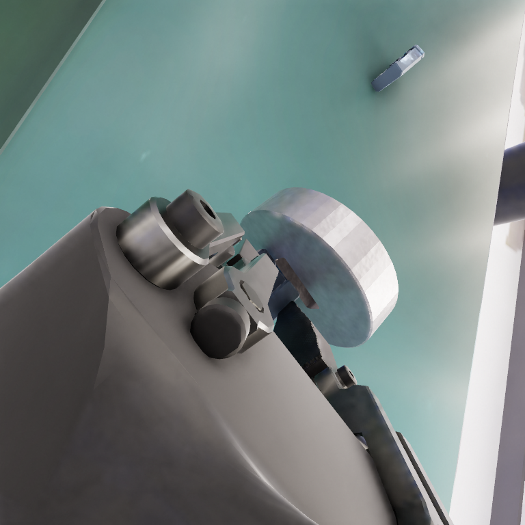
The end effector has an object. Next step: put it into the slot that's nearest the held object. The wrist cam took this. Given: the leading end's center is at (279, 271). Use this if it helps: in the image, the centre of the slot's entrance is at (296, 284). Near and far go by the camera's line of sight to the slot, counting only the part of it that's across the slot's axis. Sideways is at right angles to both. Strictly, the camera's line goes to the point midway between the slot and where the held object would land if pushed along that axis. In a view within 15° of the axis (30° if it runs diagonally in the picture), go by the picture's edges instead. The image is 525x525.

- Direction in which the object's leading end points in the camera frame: [0.72, -0.62, 0.31]
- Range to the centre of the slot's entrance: 16.4 cm
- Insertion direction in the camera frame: [0.69, -0.59, 0.43]
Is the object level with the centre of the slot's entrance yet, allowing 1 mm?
Yes
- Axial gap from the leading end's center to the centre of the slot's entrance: 0.9 mm
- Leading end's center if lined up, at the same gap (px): (295, 285)
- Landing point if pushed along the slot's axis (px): (280, 270)
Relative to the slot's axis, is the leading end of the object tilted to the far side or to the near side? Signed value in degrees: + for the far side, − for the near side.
-7
